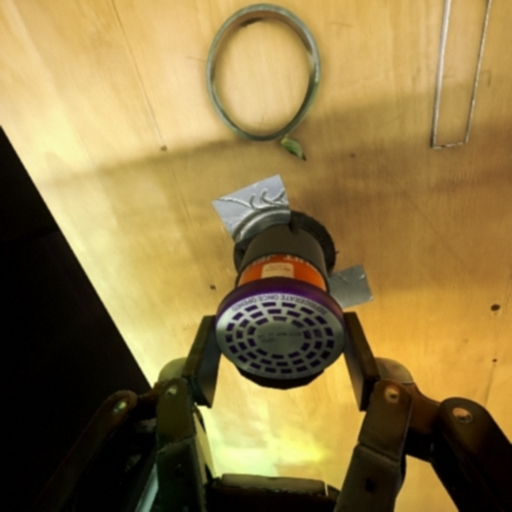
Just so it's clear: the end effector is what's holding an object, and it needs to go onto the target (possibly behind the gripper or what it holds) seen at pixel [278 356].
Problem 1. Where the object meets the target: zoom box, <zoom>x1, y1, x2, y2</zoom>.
<zoom>80, 160, 390, 470</zoom>
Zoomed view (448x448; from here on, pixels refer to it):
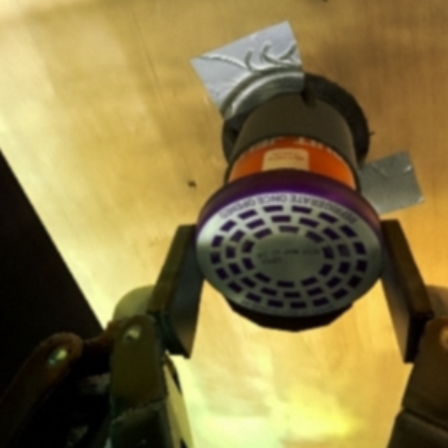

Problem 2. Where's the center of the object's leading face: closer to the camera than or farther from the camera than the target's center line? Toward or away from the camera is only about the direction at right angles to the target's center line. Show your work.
Leading end at x=287, y=241, target at x=286, y=284
Gap along the axis ≈ 9.4 mm
Pushed straight on, it lands at x=288, y=224
Its miss has a component of 59.9 px closer to the camera
Scale that way ≈ 1.91 px/mm
Offset = 59.9 / 1.91 = 31.4 mm
Answer: closer

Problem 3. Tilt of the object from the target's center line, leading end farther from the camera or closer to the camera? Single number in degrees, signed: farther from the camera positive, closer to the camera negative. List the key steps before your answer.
If it were straight, the object would be seen about 41° from end-on
It's seen about 49° from end-on
Its rear end leans 49 - 41 = 8° farther from the camera, so its leading end points closer to the camera
Answer: -8
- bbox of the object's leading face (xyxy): [196, 167, 383, 297]
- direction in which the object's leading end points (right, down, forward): [0.09, -0.55, 0.83]
